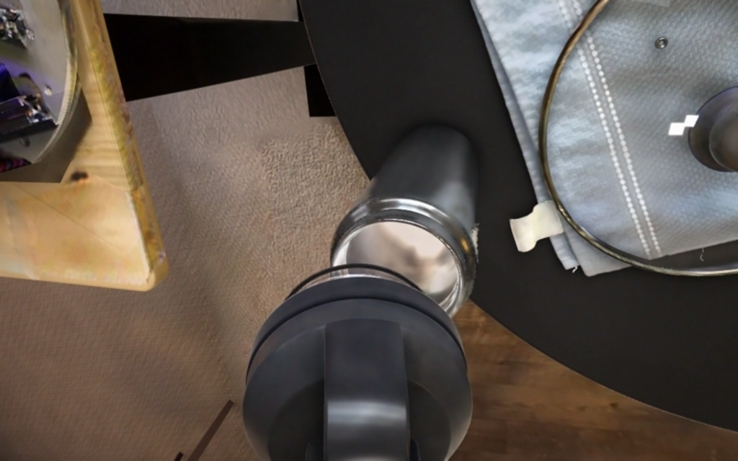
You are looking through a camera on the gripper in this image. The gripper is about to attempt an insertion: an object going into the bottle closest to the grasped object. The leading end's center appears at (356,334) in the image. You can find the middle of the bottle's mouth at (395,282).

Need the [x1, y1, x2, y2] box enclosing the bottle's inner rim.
[333, 222, 461, 335]
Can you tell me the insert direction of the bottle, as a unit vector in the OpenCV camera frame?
[0.22, -0.40, 0.89]
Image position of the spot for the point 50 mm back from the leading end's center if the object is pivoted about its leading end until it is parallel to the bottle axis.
(317,428)
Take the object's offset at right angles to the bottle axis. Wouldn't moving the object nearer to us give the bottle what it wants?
No
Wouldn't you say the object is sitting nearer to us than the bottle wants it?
Yes
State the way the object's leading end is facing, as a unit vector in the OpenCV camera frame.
[-0.05, -0.38, 0.92]
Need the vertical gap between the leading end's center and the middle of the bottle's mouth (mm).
59.1 mm
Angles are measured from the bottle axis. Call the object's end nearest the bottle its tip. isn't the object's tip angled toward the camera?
no
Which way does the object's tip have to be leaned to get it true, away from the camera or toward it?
Toward
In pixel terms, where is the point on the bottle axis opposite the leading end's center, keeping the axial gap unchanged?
(371,352)
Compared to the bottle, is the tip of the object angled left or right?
Left.
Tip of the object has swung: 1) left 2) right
1
